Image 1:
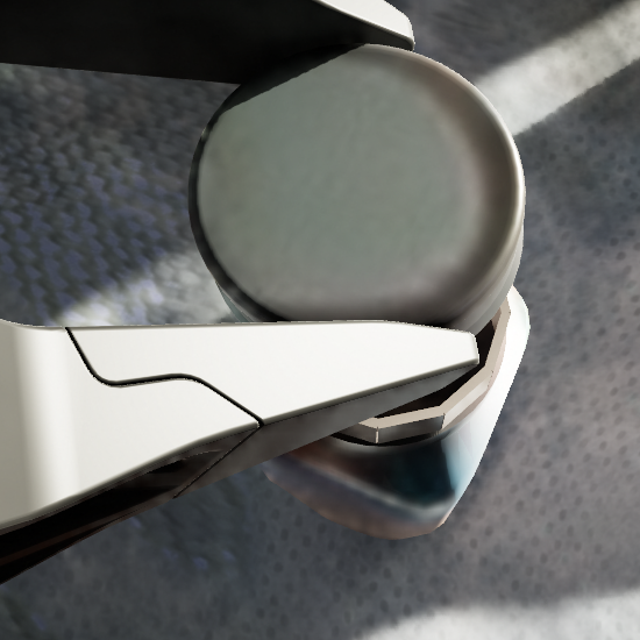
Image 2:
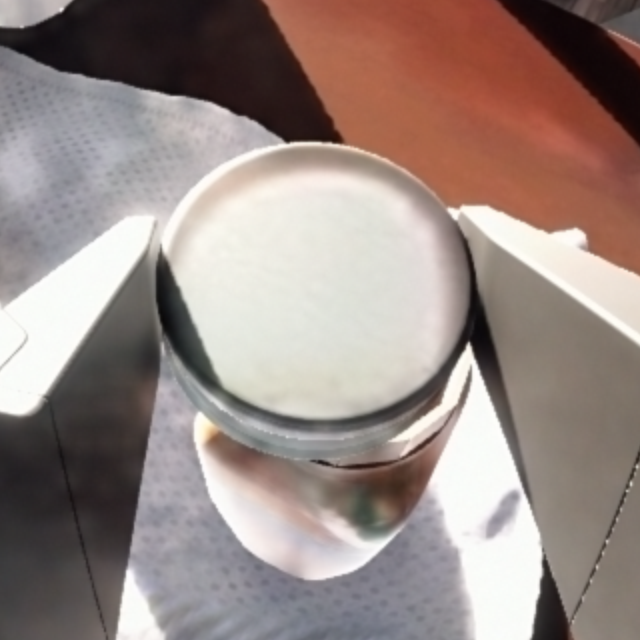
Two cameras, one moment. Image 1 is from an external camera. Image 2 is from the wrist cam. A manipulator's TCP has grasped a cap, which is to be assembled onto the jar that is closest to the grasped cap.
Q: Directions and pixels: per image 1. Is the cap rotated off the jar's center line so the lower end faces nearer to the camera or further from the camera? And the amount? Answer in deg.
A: 0 degrees
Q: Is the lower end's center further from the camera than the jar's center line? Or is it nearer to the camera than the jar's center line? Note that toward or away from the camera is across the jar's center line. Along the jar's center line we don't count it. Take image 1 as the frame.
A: Further
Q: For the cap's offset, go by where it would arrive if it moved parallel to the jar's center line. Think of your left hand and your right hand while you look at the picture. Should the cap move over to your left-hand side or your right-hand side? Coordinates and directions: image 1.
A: It should move over to the right-hand side.
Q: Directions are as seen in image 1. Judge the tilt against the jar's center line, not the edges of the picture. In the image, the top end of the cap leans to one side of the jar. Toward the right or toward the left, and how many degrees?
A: Toward the left, 5°
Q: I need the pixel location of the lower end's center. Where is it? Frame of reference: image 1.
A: x=367, y=229
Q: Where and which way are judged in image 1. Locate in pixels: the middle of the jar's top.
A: x=384, y=304
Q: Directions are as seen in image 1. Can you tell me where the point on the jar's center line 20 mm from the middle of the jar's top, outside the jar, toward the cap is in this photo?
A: x=385, y=247
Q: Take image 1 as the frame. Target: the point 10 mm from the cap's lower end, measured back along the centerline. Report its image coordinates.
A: x=360, y=196
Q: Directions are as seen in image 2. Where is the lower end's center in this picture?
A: x=311, y=314
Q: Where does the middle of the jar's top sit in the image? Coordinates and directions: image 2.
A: x=358, y=334
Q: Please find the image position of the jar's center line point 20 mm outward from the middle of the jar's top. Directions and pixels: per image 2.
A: x=379, y=261
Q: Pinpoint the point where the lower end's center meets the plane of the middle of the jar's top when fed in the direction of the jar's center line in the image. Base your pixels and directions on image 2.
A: x=306, y=341
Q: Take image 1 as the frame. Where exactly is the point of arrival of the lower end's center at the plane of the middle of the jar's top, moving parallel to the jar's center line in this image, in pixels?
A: x=368, y=253
